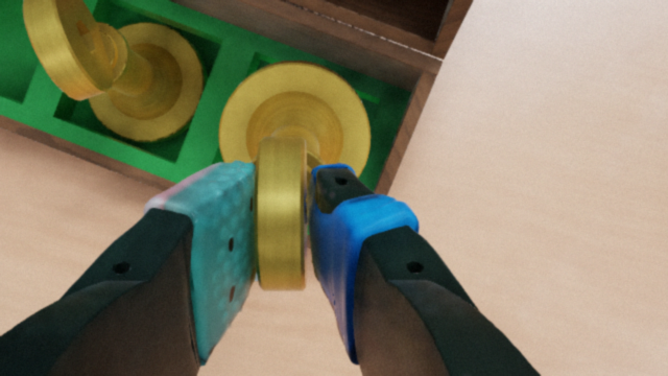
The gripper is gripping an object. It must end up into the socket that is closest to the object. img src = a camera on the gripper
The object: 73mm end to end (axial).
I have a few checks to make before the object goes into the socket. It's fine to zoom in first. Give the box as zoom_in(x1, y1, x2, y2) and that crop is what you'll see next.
zoom_in(120, 0, 470, 350)
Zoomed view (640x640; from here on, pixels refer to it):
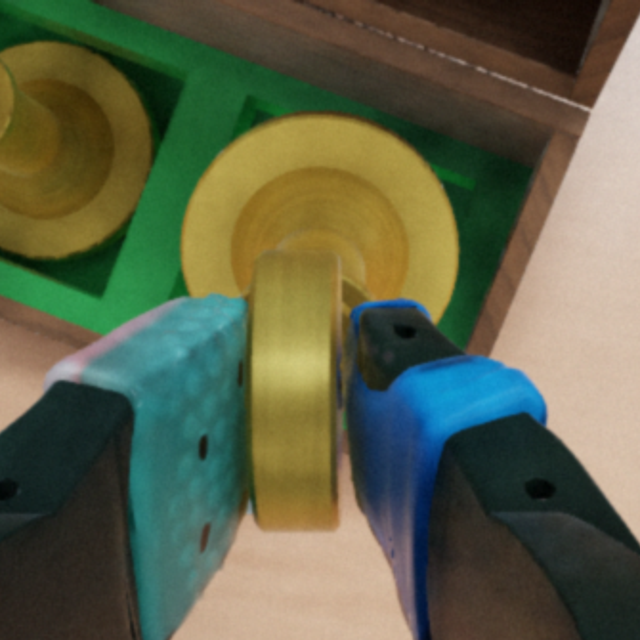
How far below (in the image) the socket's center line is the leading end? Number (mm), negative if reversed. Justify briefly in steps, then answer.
Leading end at (321,245), socket at (317,252)
Gap along the axis ≈ 29.5 mm
Pushed straight in, it lands at (338,262)
Its miss has a component of 10.1 px toward the bottom of the picture
Scale that way ≈ 5.72 px/mm
Offset = 10.1 / 5.72 = 1.8 mm
=> +1.8
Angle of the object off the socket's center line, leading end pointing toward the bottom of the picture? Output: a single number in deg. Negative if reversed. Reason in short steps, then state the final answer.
Leading end at (321,245)
50 mm back along its center line: (304,359)
If it were straight, that would be at (274,198)
The difference has a component of 159.6 px toward the bottom of the picture
At about 9.43 px/mm, that's 159.6 / 9.43 = 16.9 mm
Its back end leans asin(16.9 / 50) = 20° that way, so its leading end points toward the top of the picture
=> -20
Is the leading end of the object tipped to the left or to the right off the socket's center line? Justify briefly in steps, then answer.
Leading end at (321,245)
50 mm back along its center line: (304,359)
If it were straight, that would be at (274,198)
The difference has a component of 26.3 px to the right
At about 9.41 px/mm, that's 26.3 / 9.41 = 2.8 mm
Its back end leans asin(2.8 / 50) = 3° that way, so its leading end points to the left
=> Left
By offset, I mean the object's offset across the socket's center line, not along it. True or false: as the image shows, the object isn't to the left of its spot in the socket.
True
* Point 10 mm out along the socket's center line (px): (310,246)
